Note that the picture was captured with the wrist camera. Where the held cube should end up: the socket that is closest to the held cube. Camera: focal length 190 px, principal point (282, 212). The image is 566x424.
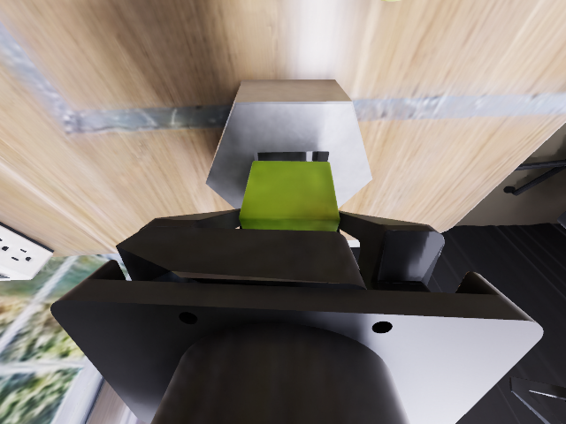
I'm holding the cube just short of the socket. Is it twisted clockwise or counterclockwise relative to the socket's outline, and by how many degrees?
Counterclockwise, 1.9 degrees.

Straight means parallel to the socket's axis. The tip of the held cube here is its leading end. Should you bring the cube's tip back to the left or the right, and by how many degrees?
The left, 6.1°
